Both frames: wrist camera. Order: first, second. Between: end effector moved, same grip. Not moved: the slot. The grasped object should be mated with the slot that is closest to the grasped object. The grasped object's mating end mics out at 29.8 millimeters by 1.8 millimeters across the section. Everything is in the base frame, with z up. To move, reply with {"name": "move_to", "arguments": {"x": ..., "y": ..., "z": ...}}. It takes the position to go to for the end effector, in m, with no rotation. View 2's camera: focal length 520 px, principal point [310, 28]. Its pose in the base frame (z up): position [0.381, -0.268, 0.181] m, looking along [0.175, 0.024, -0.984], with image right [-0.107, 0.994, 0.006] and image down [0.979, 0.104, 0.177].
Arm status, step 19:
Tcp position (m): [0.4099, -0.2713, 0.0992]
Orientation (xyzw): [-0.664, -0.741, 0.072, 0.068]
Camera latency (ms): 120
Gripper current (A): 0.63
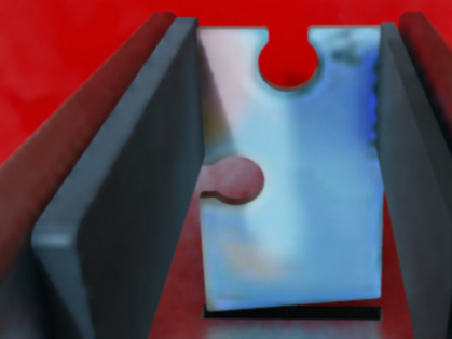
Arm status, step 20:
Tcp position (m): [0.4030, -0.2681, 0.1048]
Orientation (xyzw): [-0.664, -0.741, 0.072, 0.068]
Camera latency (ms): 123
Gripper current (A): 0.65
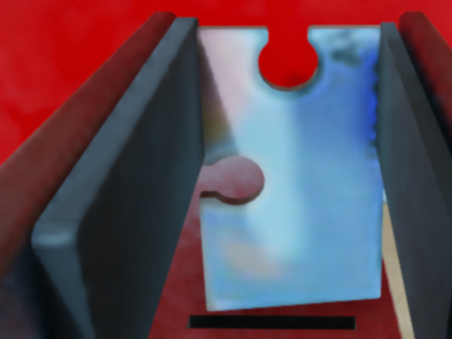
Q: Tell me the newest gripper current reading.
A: 0.65 A
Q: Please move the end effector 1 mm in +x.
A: {"name": "move_to", "arguments": {"x": 0.4040, "y": -0.2681, "z": 0.1048}}
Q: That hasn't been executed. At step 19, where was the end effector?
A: [0.4099, -0.2713, 0.0992]
